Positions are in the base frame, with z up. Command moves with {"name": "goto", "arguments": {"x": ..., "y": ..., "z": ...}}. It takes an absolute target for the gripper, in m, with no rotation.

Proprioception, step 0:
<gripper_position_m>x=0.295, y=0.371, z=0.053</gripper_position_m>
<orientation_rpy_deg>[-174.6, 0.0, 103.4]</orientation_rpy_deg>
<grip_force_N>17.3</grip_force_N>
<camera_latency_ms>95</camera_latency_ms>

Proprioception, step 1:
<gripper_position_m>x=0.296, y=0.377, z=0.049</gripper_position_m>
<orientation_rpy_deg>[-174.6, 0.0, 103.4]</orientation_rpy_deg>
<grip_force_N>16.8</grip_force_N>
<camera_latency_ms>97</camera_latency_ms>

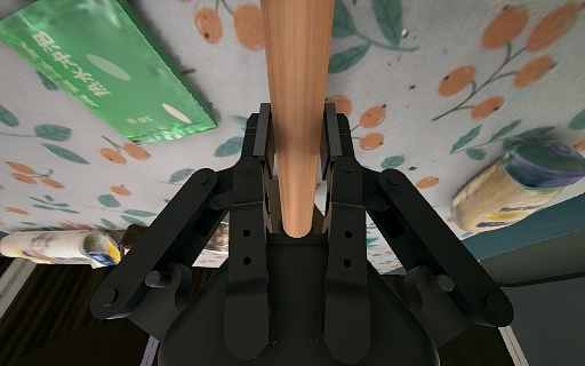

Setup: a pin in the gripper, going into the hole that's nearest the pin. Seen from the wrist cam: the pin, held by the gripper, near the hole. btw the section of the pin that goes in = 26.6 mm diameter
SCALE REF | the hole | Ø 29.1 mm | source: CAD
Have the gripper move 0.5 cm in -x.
{"name": "goto", "arguments": {"x": 0.291, "y": 0.377, "z": 0.049}}
